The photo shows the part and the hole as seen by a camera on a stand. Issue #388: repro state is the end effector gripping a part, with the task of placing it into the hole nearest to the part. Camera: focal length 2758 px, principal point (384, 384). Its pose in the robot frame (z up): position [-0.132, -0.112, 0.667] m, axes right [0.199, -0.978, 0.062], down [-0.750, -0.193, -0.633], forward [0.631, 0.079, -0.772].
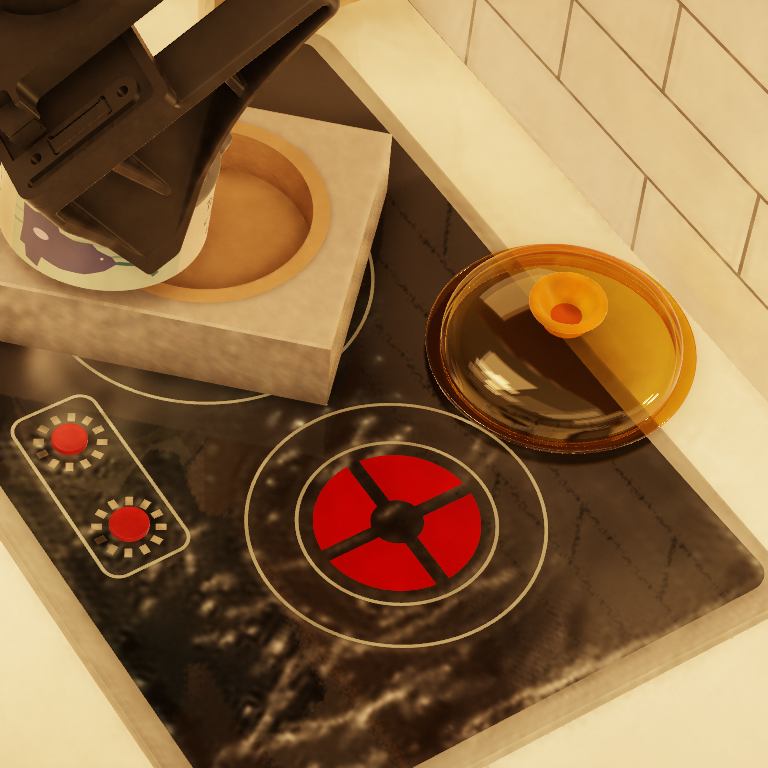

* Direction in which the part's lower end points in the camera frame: [-0.17, 0.67, 0.73]
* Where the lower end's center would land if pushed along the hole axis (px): (103, 234)
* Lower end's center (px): (103, 215)
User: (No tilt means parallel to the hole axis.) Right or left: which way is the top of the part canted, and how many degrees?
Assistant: Right, 6 degrees
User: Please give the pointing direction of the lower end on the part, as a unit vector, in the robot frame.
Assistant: [-0.07, 0.09, -0.99]
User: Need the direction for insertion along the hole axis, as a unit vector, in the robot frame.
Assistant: [0.00, 0.00, -1.00]
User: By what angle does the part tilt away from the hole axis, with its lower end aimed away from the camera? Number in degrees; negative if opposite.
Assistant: -3
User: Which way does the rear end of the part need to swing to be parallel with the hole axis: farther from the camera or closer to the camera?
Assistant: Closer
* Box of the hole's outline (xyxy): [95, 129, 313, 289]
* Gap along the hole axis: 0.009 m
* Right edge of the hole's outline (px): (313, 207)
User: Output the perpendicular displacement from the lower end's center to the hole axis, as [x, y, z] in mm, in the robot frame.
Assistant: [18.9, -27.5, 0.0]
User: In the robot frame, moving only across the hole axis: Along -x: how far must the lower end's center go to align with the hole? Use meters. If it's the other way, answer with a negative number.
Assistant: -0.019
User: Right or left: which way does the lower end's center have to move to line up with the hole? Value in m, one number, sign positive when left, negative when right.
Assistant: -0.031
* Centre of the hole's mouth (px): (204, 207)
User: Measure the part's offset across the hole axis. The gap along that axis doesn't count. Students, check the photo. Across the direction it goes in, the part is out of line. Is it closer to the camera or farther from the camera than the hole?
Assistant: Closer
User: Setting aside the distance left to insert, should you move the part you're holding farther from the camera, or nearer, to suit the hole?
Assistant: Farther
